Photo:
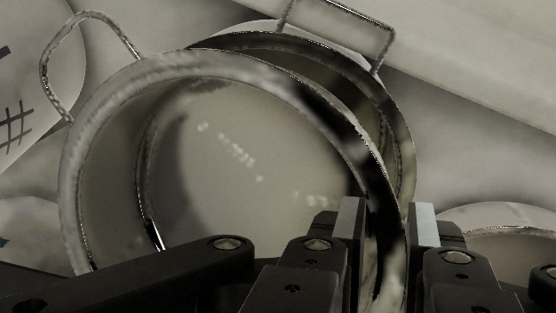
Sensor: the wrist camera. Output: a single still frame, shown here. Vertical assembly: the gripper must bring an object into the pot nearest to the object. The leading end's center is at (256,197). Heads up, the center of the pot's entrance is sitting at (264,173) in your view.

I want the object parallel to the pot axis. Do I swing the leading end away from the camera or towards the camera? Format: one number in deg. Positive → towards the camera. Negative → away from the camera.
+8
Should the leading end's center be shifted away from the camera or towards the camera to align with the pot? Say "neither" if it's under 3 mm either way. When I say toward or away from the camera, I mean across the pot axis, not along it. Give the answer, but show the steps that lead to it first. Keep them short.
Leading end at (256,197), pot at (264,173)
Gap along the axis ≈ 15.6 mm
Pushed straight in, it lands at (263,171)
Its miss has a component of 2.6 px towards the camera
Scale that way ≈ 2.44 px/mm
Offset = 2.6 / 2.44 = 1.1 mm
Answer: neither
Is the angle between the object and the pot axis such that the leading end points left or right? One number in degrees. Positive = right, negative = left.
+15
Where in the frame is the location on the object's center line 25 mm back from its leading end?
(221,231)
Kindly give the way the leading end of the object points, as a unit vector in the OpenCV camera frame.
[0.35, -0.24, 0.91]
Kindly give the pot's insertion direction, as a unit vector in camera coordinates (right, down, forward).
[0.14, -0.45, 0.88]
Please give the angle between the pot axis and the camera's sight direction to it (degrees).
34 degrees
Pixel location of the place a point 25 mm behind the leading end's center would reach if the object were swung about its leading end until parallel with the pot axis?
(240,249)
